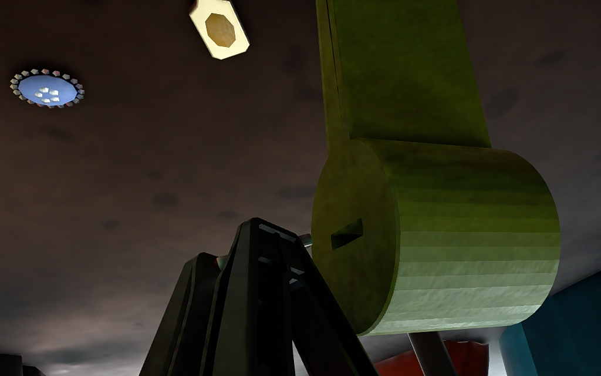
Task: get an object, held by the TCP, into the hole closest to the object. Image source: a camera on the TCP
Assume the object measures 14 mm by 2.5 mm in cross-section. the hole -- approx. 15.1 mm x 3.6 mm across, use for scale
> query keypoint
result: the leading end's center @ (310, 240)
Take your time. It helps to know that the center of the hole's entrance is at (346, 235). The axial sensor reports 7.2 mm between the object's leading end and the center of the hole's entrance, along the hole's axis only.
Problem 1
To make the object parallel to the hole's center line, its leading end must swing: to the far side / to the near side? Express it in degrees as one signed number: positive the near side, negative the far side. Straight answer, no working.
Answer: 4.7

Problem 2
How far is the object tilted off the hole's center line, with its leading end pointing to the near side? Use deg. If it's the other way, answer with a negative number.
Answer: -4.7

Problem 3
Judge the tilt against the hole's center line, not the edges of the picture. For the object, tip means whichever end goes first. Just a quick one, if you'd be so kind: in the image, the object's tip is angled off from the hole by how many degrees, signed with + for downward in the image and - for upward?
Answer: -13.8°

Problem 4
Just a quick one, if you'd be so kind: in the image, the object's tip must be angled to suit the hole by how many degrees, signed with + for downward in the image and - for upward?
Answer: +13.8°

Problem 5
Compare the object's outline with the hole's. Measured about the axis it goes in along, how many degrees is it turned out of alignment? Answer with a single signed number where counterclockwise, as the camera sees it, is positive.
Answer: +6.3 degrees

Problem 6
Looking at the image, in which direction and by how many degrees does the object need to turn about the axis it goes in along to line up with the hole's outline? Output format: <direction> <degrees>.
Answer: clockwise 6.3

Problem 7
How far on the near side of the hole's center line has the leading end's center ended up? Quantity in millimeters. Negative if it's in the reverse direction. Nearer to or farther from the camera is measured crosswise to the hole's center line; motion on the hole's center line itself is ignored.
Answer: -2
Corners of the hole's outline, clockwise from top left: (330, 235), (361, 216), (363, 235), (332, 251)
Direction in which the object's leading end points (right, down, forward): [0.88, -0.19, 0.43]
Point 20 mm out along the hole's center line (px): (250, 234)
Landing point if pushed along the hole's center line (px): (342, 240)
